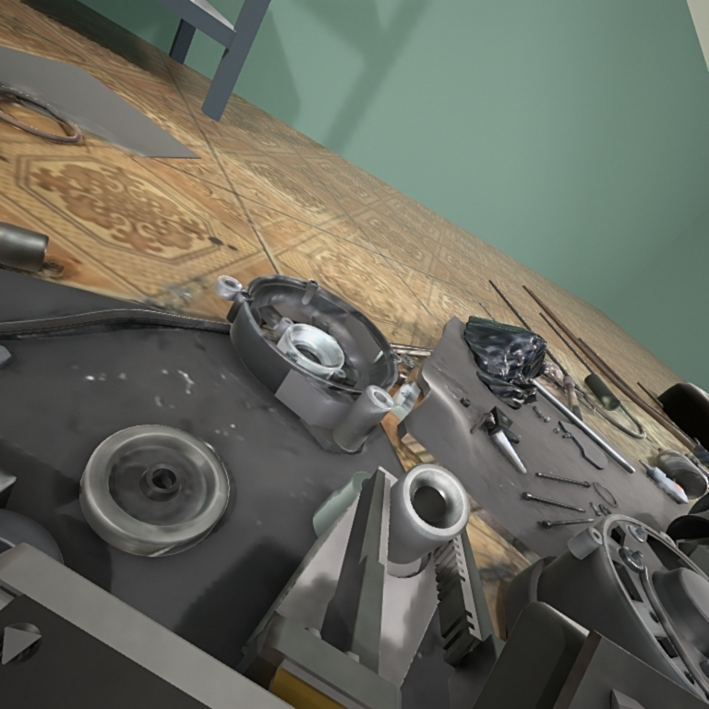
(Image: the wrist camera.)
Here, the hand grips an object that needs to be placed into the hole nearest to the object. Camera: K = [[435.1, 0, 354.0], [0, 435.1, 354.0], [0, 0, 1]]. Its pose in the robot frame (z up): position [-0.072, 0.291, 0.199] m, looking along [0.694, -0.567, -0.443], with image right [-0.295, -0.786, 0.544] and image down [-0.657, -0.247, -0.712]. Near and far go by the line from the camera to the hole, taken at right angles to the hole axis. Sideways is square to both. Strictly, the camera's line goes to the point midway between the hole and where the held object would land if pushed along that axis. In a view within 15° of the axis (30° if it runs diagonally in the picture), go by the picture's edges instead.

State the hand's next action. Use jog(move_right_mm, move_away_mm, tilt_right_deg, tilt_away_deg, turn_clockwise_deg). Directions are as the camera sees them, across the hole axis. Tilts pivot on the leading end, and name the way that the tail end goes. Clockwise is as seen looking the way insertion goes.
jog(2.8, -2.5, -5, 2, 0)
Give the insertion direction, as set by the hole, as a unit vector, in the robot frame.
[0.13, -0.34, -0.93]
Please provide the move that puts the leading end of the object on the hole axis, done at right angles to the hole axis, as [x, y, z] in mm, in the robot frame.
[-3.7, 0.5, -0.7]
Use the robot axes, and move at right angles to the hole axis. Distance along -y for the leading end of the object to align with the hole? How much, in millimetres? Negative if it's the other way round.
-1
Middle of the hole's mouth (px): [398, 539]
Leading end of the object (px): [398, 528]
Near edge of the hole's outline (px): [375, 564]
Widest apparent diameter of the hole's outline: 78 px
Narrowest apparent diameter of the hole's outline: 64 px
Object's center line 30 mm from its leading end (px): [430, 502]
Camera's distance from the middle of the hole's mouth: 19.1 cm
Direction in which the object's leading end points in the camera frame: [-0.31, 0.60, 0.74]
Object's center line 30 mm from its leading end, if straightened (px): [427, 495]
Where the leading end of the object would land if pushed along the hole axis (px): [396, 529]
